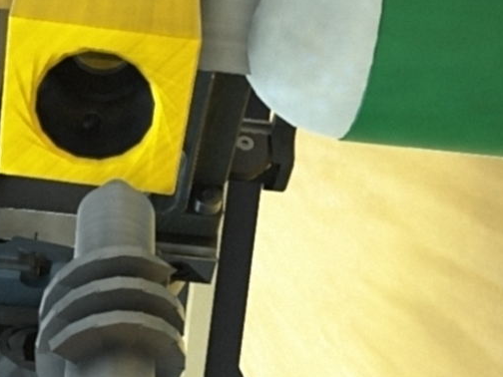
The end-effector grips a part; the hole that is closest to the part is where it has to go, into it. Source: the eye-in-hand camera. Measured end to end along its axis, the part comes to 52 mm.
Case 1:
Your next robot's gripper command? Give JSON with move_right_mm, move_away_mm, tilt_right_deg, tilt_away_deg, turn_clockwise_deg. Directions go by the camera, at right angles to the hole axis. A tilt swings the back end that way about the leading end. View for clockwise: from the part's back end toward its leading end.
{"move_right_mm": -2.9, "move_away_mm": 1.8, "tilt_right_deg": 0, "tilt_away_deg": -4, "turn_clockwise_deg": 0}
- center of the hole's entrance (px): [93, 108]
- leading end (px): [117, 188]
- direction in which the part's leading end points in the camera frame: [0.05, -0.66, 0.75]
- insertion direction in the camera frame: [0.06, -0.60, 0.80]
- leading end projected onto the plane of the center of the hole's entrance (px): [121, 95]
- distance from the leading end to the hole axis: 3.4 mm
